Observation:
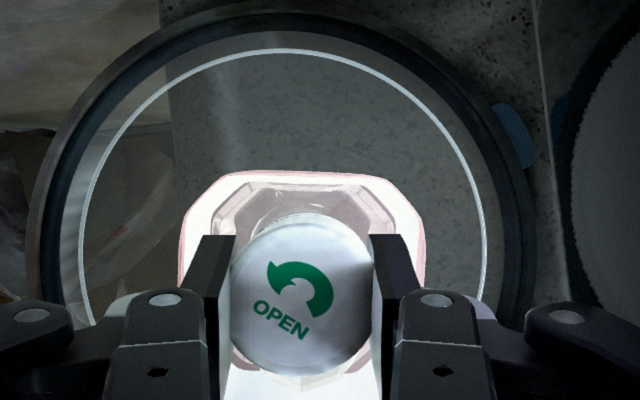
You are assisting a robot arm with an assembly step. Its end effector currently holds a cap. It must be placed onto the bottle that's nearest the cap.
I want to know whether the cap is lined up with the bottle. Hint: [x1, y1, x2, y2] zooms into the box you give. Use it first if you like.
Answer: [140, 10, 530, 400]
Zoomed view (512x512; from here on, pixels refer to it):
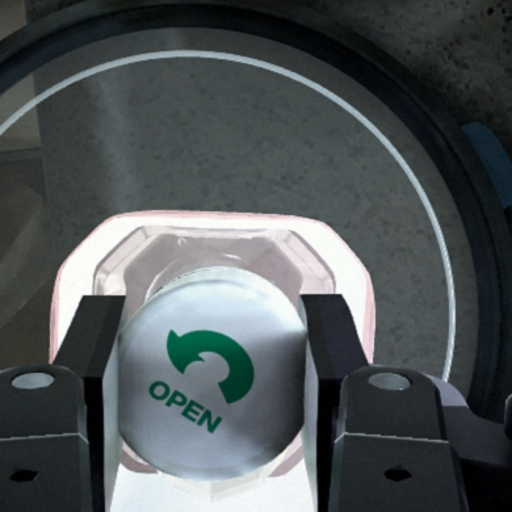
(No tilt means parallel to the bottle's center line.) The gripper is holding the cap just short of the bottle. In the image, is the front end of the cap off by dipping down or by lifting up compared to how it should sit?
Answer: up
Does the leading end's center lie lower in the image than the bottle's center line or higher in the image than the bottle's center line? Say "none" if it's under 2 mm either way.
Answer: higher
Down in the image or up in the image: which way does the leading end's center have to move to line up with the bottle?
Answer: down
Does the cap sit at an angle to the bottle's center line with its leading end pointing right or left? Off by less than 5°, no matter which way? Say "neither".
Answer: neither
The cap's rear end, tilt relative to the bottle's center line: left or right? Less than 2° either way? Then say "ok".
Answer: ok
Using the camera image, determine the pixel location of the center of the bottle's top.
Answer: x=215, y=430
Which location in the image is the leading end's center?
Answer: x=216, y=360
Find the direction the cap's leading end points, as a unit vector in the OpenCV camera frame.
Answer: [-0.02, -0.03, 1.00]
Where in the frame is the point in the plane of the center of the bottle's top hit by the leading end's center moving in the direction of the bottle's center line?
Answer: x=216, y=357
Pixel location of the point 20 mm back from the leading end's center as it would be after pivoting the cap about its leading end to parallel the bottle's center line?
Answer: x=217, y=375
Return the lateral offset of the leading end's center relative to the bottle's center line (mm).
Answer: 12.7 mm
